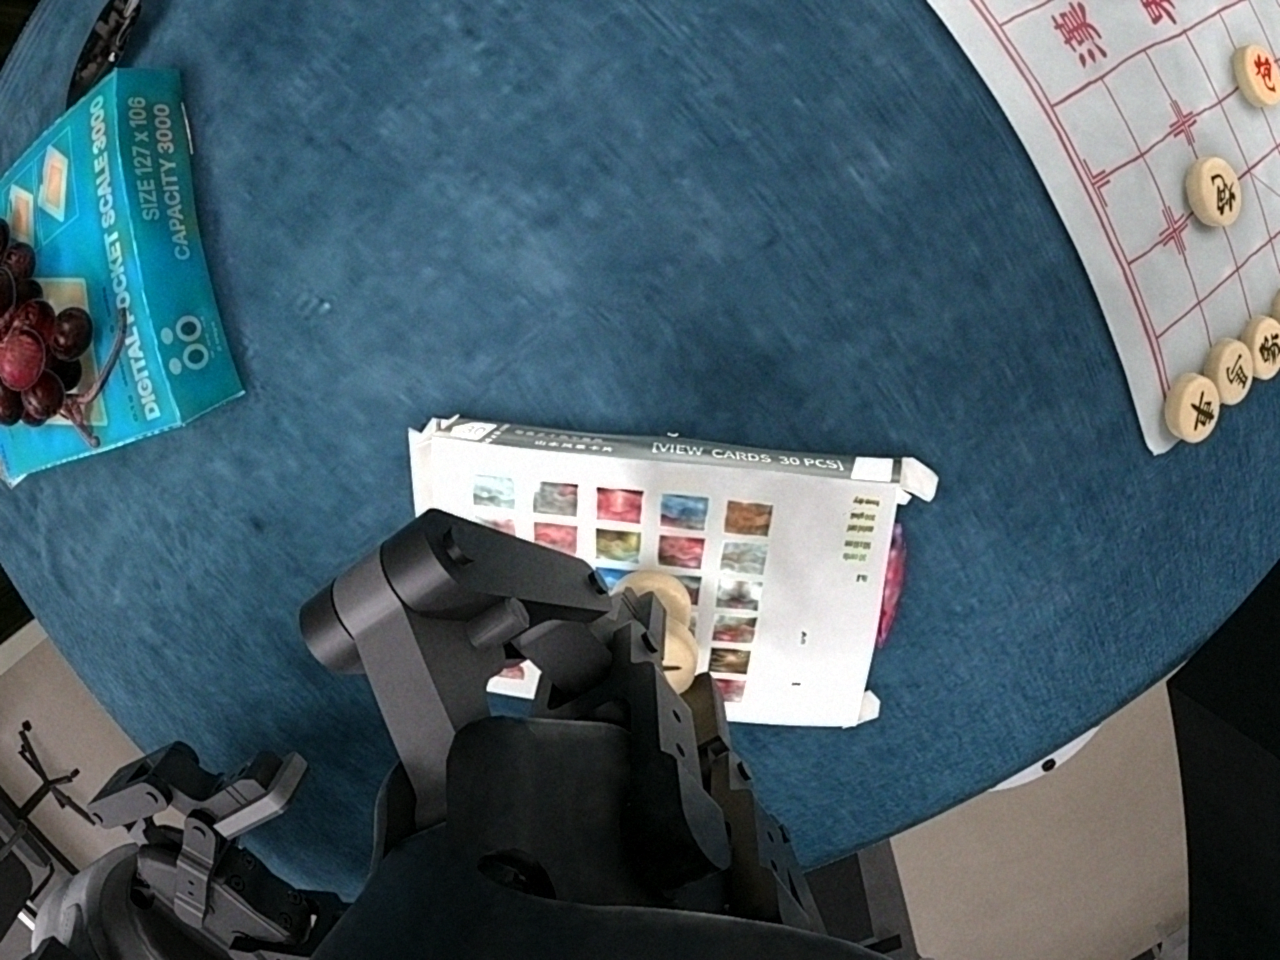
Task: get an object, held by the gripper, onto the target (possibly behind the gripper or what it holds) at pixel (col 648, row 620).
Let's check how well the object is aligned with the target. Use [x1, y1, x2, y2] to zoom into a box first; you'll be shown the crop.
[550, 540, 730, 720]
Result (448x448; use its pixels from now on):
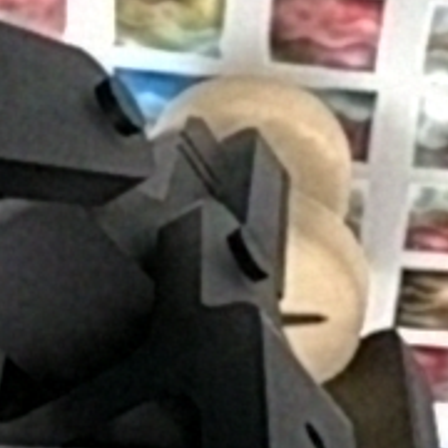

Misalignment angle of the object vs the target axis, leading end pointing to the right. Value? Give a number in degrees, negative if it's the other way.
8

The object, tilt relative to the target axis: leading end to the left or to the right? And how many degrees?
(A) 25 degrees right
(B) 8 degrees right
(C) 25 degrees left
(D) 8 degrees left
B

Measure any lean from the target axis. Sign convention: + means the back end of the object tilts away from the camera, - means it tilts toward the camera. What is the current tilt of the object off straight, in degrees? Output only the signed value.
-6

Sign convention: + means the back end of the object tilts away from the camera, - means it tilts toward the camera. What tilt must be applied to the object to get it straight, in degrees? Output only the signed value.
+6

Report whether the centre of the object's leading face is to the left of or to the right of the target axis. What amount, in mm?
Right, 3.4 mm

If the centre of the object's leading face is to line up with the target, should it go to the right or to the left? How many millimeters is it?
Left, 3.4 mm

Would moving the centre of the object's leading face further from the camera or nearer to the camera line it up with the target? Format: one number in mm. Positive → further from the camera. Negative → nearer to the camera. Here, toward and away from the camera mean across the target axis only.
-6.1

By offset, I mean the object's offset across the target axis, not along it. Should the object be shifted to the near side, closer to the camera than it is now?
Yes
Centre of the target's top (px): (244,199)
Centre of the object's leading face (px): (265,274)
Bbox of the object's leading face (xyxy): [161, 180, 371, 362]
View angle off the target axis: 34 degrees
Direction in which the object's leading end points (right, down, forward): [0.21, -0.24, 0.95]
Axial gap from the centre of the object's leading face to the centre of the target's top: 6.6 mm
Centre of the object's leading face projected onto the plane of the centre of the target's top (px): (268,242)
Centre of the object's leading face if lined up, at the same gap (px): (241,230)
